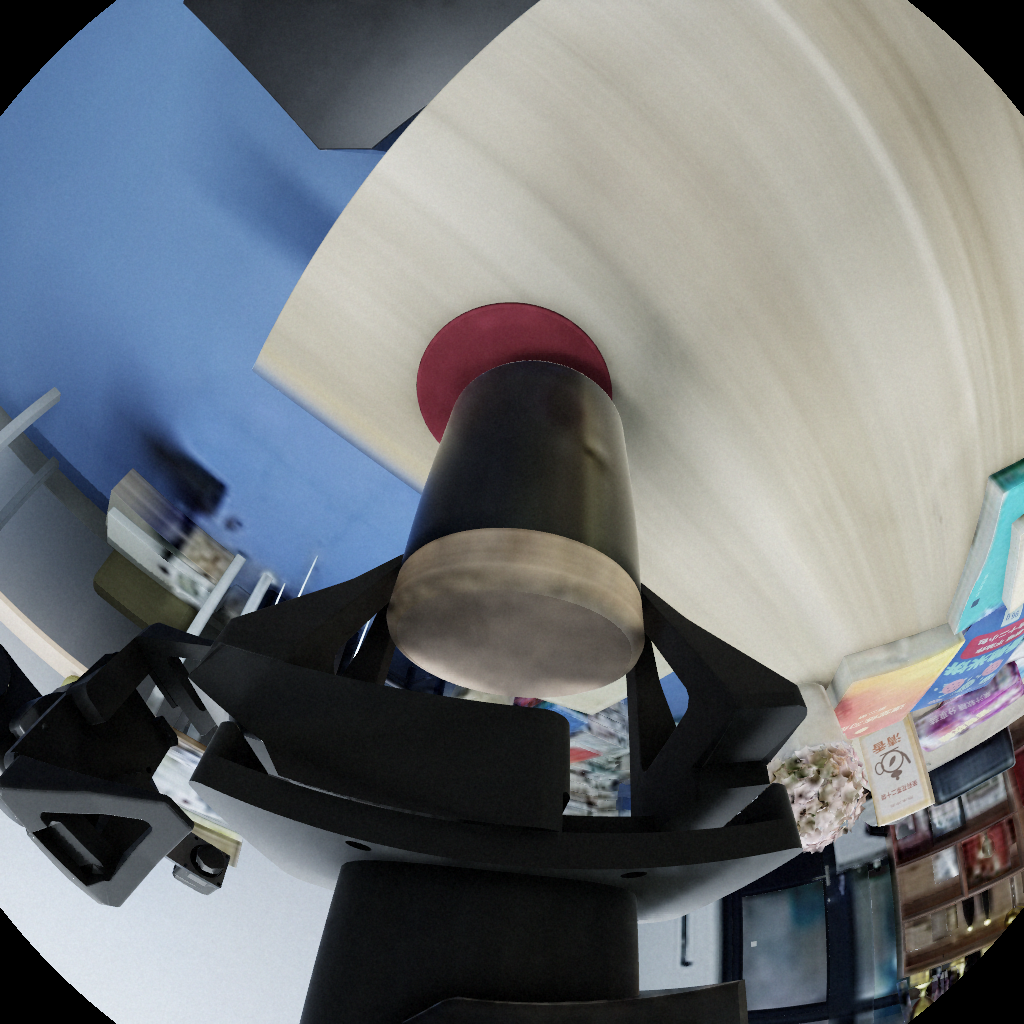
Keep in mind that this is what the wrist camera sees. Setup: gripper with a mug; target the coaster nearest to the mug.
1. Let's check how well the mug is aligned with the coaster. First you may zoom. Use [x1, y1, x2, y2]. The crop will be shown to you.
[320, 320, 880, 880]
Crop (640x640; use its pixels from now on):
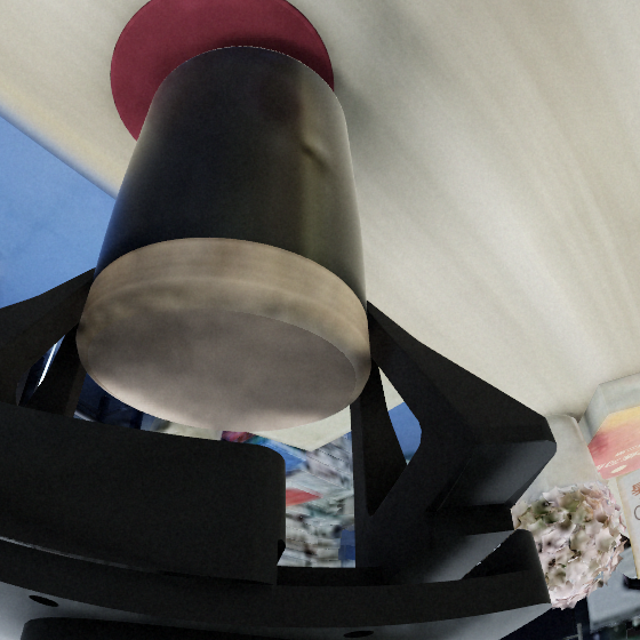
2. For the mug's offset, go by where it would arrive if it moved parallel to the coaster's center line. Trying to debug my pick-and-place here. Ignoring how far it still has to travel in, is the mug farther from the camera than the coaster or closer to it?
Farther
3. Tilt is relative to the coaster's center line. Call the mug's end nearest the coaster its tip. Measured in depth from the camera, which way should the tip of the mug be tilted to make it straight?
Away from the camera
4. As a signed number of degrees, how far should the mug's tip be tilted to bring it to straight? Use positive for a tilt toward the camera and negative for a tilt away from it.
-5°
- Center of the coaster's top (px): [221, 90]
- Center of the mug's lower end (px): [246, 135]
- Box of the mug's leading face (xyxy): [148, 45, 346, 208]
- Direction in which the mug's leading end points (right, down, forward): [0.10, -0.72, 0.69]
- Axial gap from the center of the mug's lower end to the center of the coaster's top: 15.9 mm
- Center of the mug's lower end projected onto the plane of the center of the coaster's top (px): [248, 116]
